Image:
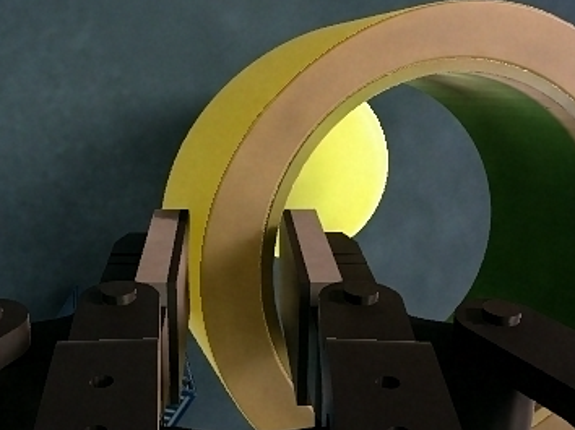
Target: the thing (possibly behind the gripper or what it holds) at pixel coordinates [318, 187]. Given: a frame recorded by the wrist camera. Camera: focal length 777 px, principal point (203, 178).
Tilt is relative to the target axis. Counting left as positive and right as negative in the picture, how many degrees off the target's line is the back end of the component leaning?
-3°
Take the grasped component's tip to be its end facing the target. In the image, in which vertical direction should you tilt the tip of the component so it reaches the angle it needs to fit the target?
Up
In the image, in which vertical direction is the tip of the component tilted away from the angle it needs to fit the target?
Down
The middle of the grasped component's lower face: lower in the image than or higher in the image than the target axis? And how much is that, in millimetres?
Higher, 0.7 mm
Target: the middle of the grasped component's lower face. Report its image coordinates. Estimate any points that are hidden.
(359, 220)
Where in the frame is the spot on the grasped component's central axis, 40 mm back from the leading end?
(434, 251)
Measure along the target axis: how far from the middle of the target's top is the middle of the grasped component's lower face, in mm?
35.5 mm
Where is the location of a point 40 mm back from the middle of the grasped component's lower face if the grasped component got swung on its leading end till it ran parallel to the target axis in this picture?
(424, 278)
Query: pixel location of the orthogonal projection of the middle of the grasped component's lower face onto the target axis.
(358, 223)
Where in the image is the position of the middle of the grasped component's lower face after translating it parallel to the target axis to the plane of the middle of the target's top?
(318, 185)
